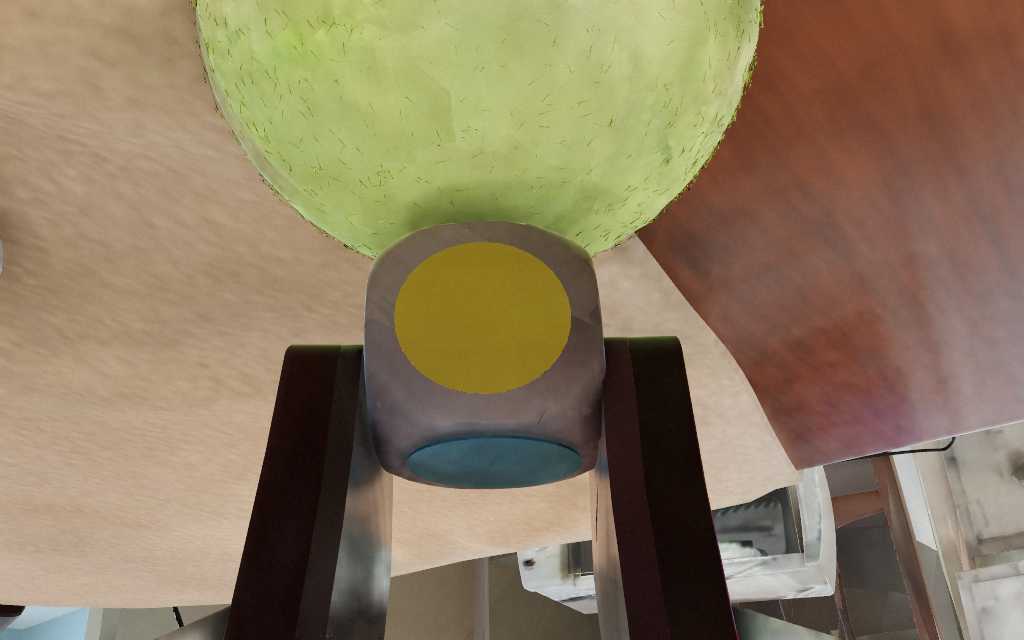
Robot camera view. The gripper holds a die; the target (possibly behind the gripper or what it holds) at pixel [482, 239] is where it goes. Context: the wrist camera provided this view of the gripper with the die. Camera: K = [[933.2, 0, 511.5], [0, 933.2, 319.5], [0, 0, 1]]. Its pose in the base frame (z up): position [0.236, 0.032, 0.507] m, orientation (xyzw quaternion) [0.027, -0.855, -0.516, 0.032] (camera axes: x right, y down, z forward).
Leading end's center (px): [484, 270]
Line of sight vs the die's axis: 60.1°
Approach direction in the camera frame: [-0.03, -0.88, 0.47]
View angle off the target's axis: 57.3°
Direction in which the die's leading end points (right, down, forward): [-0.03, -0.89, 0.45]
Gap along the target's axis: 0.59 cm
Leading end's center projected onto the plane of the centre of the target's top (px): [483, 219]
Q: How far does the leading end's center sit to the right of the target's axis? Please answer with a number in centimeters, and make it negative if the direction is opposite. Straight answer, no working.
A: +0.02
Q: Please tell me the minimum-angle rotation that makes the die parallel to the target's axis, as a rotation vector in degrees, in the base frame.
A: [1, 0, 0]
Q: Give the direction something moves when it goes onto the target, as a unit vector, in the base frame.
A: [0.00, 0.00, -1.00]
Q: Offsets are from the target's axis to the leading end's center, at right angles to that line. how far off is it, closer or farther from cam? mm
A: closer, 3.7 mm
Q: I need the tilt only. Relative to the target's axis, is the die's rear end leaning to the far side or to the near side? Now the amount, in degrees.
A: Far side, 0.9°
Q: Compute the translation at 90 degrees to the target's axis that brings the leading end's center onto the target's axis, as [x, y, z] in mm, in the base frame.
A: [0.0, 3.7, 0.0]
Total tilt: 0.9°
